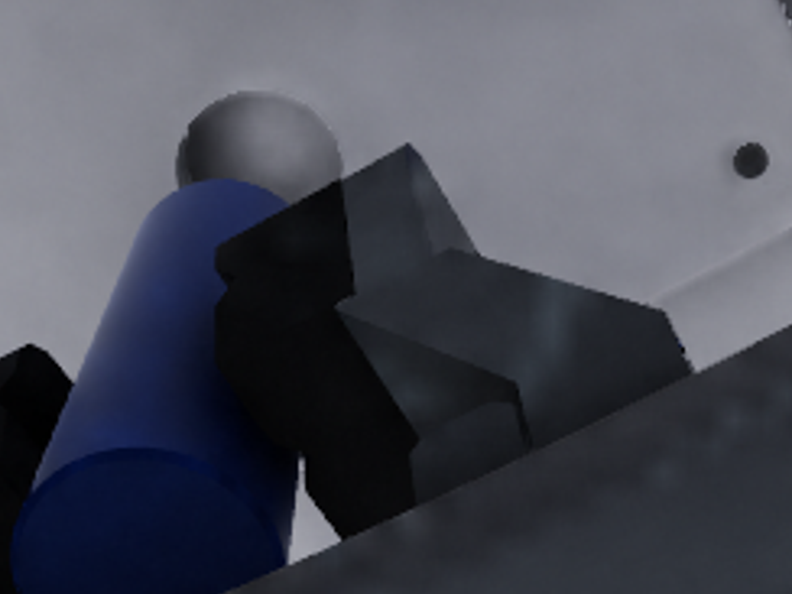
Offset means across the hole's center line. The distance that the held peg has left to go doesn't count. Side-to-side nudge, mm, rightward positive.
0.7 mm
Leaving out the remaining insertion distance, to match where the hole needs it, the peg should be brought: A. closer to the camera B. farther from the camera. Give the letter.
B
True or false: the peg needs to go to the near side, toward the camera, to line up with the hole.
False
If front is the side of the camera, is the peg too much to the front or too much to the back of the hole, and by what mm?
Too much to the front, 1.6 mm.
